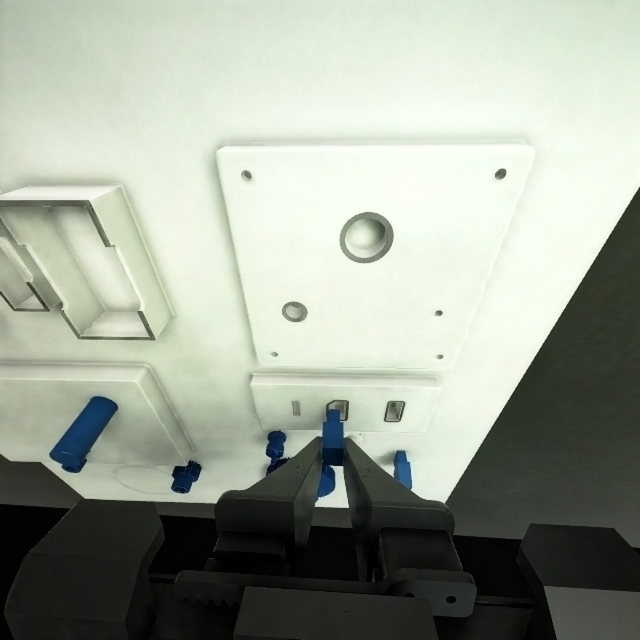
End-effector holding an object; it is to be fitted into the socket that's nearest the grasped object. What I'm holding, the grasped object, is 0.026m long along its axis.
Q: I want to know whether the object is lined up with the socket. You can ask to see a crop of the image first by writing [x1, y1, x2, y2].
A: [280, 390, 380, 490]
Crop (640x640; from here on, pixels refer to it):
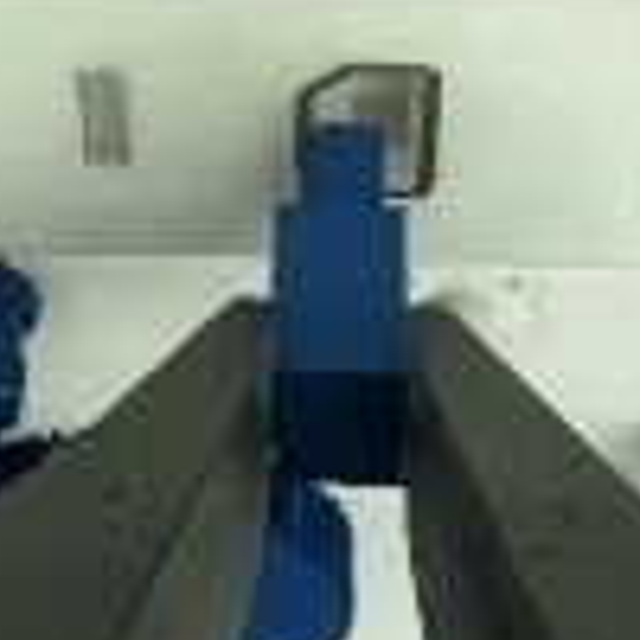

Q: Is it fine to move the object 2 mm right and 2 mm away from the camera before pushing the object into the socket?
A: Yes. It's already straight, so go ahead.

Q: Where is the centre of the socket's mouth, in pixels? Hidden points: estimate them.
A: (366, 133)

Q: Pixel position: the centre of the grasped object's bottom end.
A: (343, 171)

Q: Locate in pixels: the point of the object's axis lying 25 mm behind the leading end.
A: (338, 418)

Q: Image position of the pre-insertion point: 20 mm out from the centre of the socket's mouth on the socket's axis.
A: (369, 315)

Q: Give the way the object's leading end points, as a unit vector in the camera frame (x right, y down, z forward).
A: [0.05, -0.63, 0.77]

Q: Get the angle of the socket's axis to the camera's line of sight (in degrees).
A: 55°

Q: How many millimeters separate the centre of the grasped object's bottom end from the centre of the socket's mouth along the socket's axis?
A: 6 mm

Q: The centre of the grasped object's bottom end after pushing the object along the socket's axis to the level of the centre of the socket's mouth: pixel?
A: (343, 123)
